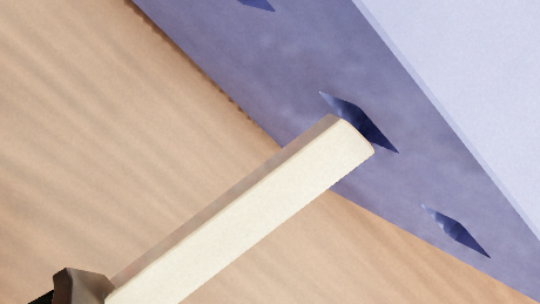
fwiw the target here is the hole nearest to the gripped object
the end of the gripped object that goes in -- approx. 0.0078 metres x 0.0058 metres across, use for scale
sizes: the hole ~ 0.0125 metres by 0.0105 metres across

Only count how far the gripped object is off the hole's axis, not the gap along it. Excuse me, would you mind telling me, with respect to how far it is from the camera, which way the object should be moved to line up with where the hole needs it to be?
Farther from the camera

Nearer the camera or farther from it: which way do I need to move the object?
Farther from it.

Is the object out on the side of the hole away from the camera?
No

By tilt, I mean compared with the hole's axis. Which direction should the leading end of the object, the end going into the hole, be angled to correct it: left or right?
left

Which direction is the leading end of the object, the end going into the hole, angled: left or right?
right
